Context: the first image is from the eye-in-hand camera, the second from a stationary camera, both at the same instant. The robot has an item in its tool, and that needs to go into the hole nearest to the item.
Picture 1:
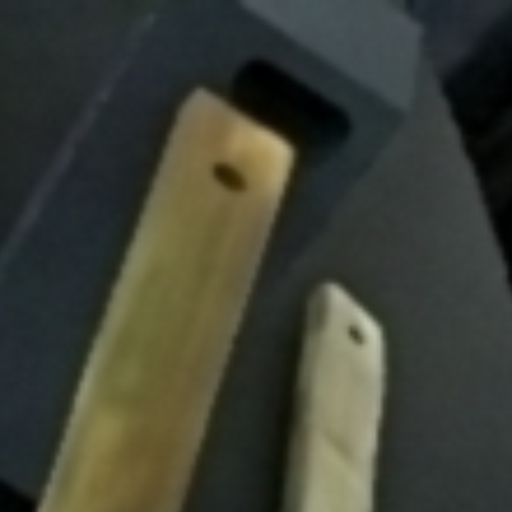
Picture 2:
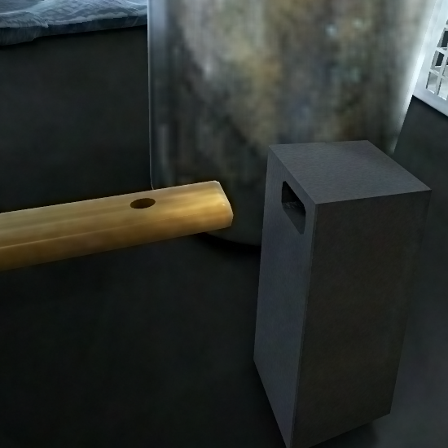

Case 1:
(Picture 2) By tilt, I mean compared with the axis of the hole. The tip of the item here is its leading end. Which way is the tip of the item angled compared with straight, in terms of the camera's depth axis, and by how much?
Toward the camera, 1.6°
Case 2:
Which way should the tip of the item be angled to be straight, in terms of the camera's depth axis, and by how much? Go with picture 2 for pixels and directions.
Away from the camera, 1.6°
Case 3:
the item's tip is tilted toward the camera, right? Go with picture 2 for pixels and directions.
yes
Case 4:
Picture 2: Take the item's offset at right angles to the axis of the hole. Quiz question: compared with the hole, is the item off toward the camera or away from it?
Away from it
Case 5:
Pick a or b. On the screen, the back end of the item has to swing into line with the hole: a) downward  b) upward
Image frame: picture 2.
b
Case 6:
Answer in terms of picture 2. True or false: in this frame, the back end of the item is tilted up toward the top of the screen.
False
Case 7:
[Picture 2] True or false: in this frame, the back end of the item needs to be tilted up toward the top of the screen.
True
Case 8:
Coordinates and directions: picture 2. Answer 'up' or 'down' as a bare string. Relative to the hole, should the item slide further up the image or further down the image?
down
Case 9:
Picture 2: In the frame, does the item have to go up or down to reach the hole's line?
It has to go down in the frame.
